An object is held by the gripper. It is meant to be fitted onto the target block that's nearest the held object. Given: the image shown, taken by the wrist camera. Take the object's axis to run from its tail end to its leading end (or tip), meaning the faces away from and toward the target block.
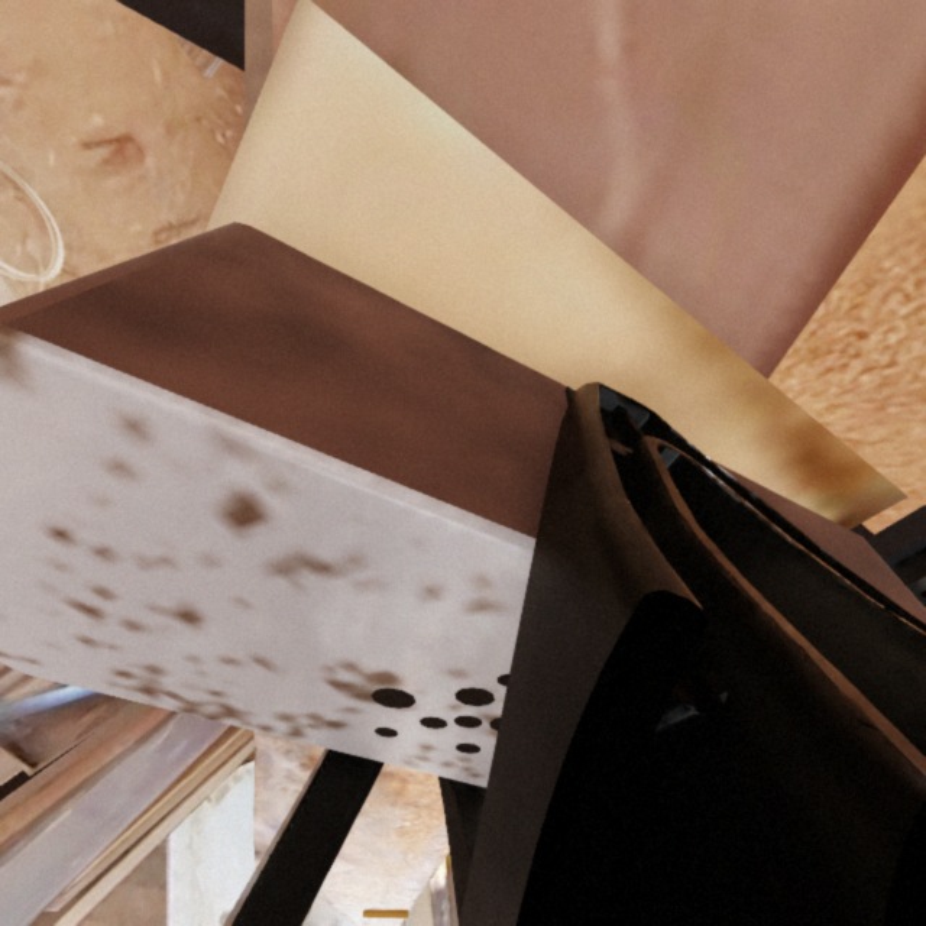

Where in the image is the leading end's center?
(505, 519)
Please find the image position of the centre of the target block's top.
(487, 482)
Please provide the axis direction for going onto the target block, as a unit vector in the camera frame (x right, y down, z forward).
[0.07, -0.51, 0.86]
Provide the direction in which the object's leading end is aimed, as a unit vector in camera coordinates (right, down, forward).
[0.07, -0.62, 0.78]
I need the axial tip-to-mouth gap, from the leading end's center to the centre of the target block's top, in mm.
10.0
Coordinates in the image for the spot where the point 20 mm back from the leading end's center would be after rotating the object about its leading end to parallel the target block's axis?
(508, 597)
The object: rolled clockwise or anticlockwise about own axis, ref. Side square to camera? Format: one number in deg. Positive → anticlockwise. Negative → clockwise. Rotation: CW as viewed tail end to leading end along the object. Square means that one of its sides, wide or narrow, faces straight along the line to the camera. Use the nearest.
-31
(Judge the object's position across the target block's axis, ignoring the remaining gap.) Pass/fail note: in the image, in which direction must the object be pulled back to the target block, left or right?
Left
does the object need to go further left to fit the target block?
yes
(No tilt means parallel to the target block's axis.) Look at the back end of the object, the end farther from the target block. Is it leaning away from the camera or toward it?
Away
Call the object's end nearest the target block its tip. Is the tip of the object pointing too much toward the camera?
Yes
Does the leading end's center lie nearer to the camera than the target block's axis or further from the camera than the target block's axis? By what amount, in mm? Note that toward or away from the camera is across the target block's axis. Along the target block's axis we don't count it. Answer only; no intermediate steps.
2.3 mm further
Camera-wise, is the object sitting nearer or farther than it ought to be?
farther
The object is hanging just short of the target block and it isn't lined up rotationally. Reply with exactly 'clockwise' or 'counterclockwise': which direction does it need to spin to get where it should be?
clockwise
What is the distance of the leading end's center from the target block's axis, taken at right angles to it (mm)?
4.4
